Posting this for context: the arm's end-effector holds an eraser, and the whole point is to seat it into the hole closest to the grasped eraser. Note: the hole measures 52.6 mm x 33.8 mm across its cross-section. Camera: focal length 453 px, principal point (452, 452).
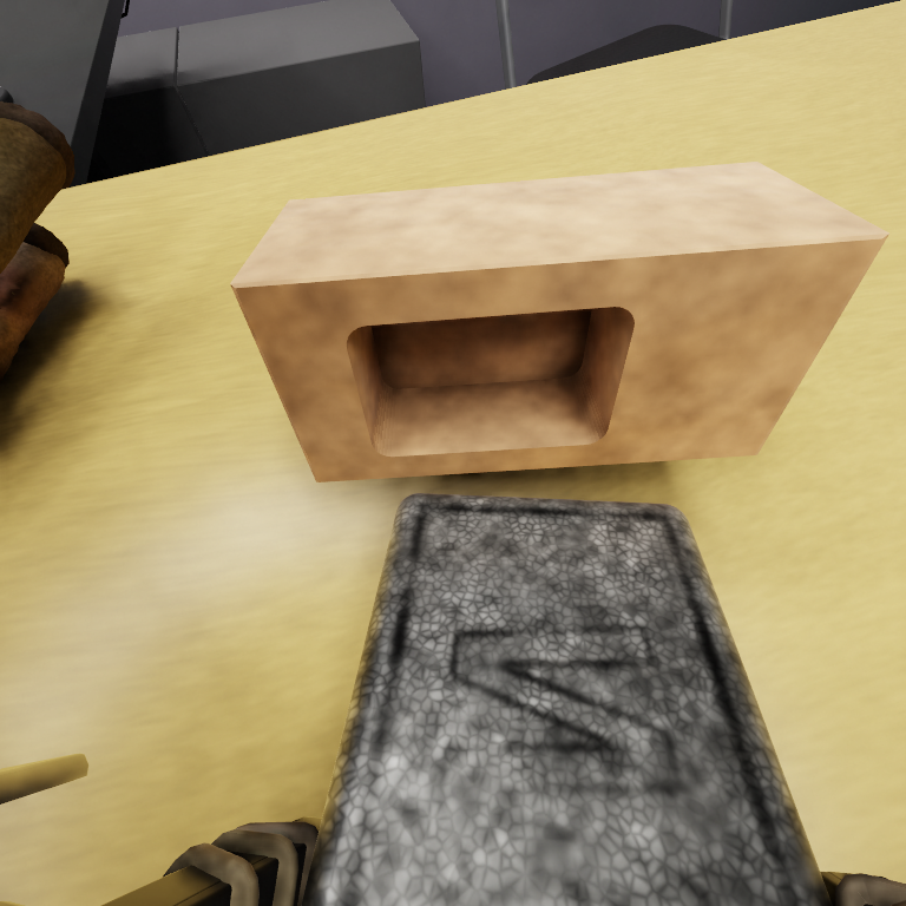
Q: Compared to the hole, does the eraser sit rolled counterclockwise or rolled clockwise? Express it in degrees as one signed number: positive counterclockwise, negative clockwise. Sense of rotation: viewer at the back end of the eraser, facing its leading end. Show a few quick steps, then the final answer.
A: Across its leading end, its midline runs from (410, 536) to (655, 549)
Matched to the hole, that would run from (411, 539) to (656, 546)
So it's rolled about 2° clockwise
Answer: -2
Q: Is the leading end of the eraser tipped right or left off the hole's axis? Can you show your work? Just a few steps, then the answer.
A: Leading end at (530, 542)
30 mm back along its center line: (538, 707)
If it were straight, that would be at (558, 711)
The difference has a component of 19.3 px left
At about 6.73 px/mm, that's 19.3 / 6.73 = 2.9 mm
Its back end leans asin(2.9 / 30) = 6° that way, so its leading end points right
Answer: Right
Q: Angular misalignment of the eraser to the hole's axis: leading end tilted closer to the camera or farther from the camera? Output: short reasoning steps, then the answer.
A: If it were straight, the eraser would be seen about 58° from end-on
It's seen about 53° from end-on
Its back end leans 58 - 53 = 5° closer to the camera, so its leading end points farther from the camera
Answer: Farther
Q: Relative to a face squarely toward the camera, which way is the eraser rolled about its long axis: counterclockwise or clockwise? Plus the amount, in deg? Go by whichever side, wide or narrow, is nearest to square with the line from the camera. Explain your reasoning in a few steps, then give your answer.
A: Across its leading end, its midline runs from (410, 536) to (655, 549)
Square to the camera, that would run from (412, 544) to (658, 540)
So it's rolled about 7° clockwise
Answer: Clockwise, 7°
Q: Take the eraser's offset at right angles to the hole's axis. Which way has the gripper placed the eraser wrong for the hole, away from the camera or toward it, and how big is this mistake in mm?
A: Away from the camera, 20.7 mm.
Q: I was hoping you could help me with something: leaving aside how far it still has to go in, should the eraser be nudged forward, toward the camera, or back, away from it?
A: forward
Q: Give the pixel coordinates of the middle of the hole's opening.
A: (488, 392)
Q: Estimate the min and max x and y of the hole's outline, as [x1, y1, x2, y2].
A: [339, 305, 639, 458]
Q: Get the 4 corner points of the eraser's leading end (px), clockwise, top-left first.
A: (403, 485), (679, 497), (637, 590), (416, 577)
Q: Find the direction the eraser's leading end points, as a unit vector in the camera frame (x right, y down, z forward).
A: [0.09, -0.67, 0.74]
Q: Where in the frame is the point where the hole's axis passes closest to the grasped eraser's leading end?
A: (499, 477)
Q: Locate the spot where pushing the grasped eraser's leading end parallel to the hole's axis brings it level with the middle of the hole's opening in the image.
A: (516, 458)
